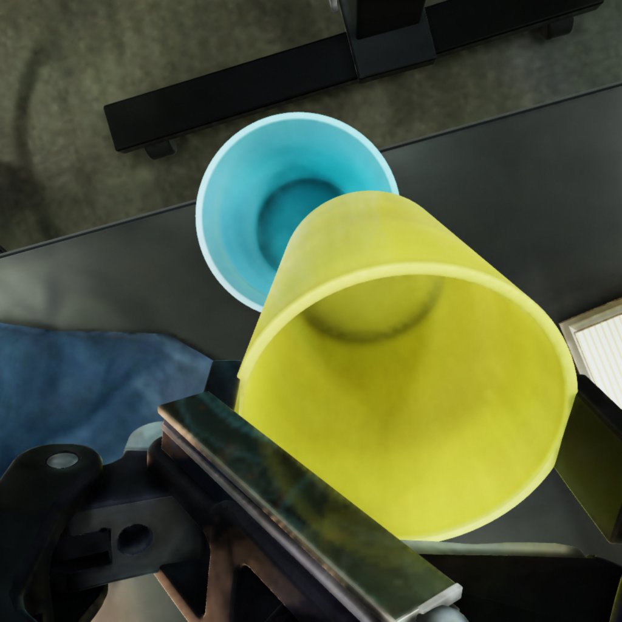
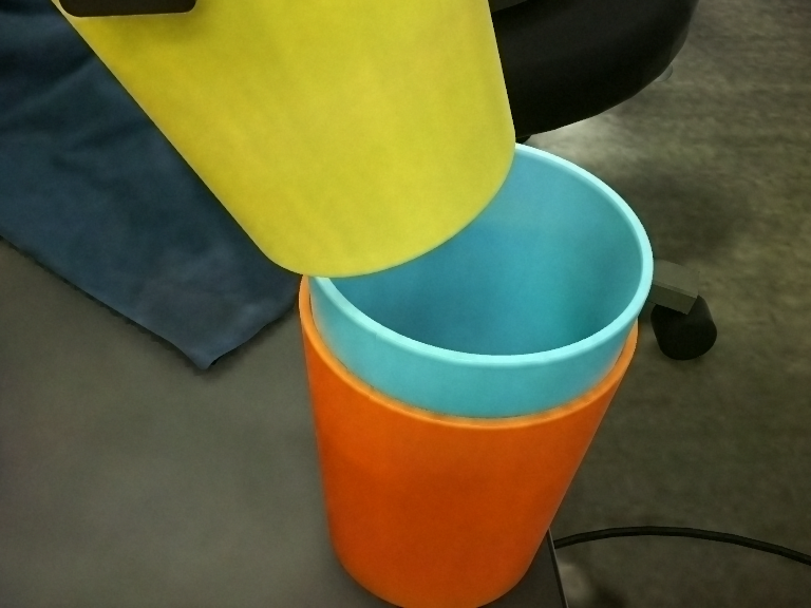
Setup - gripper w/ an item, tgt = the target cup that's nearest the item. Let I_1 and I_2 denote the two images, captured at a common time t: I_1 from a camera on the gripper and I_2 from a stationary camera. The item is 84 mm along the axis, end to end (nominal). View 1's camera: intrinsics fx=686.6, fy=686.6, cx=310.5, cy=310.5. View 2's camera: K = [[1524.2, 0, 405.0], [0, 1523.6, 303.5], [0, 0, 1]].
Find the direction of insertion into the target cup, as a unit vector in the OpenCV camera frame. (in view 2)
[-0.09, 0.74, 0.67]
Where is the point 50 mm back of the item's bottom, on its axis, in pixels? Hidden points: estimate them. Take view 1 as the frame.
(384, 346)
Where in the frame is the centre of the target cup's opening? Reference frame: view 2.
(479, 238)
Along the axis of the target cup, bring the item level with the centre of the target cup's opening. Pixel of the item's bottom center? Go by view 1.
(363, 270)
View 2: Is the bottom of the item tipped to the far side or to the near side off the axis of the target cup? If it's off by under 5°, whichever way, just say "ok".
ok
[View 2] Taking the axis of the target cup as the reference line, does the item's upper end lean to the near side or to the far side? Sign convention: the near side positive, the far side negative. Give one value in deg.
+3
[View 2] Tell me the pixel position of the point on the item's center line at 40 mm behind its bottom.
(305, 19)
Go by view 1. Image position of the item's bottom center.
(365, 269)
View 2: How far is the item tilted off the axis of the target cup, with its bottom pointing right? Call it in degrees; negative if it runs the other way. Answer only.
+25
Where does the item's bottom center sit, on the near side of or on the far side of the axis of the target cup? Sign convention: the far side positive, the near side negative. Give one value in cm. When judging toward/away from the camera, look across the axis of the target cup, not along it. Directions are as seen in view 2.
-2.4
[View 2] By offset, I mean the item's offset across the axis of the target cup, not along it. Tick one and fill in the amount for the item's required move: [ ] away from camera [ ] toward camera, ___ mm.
Away from camera, 24 mm
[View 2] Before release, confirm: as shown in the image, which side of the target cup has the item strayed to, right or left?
Left
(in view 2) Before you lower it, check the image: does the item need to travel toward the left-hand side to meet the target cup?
No
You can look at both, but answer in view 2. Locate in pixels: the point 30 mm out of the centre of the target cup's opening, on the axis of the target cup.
(496, 129)
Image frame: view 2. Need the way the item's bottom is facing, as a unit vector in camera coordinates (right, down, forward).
[0.35, 0.68, 0.64]
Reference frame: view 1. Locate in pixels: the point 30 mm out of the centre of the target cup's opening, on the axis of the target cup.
(291, 208)
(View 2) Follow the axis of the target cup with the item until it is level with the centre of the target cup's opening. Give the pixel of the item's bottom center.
(372, 297)
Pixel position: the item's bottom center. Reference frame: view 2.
(383, 181)
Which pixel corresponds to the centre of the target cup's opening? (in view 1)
(297, 216)
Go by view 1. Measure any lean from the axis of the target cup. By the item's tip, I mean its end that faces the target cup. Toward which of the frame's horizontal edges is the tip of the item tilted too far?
Toward the top edge
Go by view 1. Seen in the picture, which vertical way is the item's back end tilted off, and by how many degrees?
Down, 25°
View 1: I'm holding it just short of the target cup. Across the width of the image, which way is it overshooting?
To the right.
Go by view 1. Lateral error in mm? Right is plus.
25 mm
